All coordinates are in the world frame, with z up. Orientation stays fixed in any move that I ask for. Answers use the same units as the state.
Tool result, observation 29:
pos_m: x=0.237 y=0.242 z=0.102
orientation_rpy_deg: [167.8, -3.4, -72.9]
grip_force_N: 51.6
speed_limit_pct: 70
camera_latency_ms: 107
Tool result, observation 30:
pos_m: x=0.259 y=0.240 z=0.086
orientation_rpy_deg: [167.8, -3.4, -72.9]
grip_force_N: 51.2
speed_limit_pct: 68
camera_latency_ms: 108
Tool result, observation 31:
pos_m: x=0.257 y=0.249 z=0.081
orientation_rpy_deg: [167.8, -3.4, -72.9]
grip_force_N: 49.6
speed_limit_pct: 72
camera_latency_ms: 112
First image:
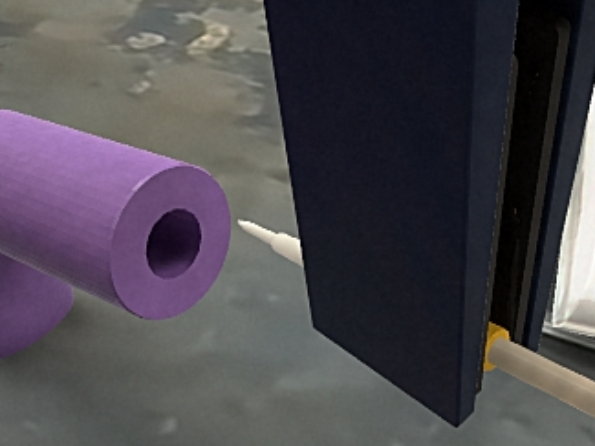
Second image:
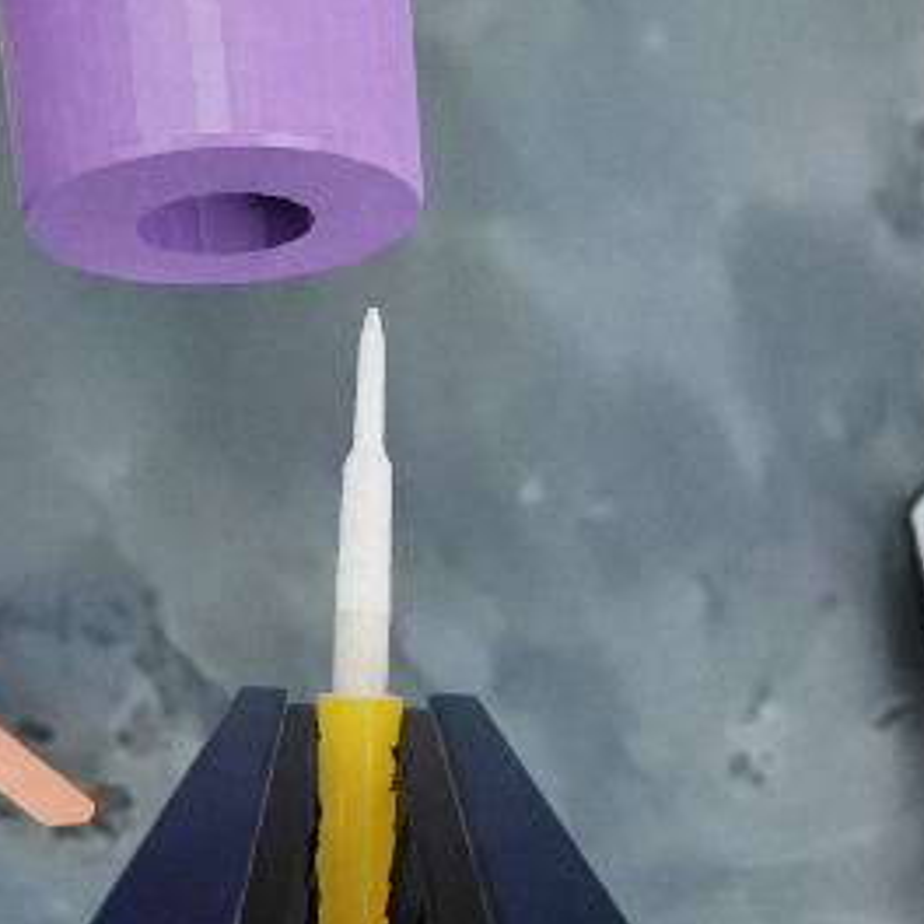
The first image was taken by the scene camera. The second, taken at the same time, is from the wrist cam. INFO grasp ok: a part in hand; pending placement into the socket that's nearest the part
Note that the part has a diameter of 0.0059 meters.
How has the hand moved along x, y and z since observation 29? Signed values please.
x=0.020 y=0.007 z=-0.021

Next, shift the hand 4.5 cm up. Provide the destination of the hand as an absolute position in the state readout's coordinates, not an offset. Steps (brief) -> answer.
Now at x=0.257 y=0.249 z=0.081
Move by x=0.000 y=0.000 z=0.045
x: 0.257 + 0.000 = 0.257
y: 0.249 + 0.000 = 0.249
z: 0.081 + 0.045 = 0.126
Answer: x=0.257 y=0.249 z=0.126

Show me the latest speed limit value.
72%
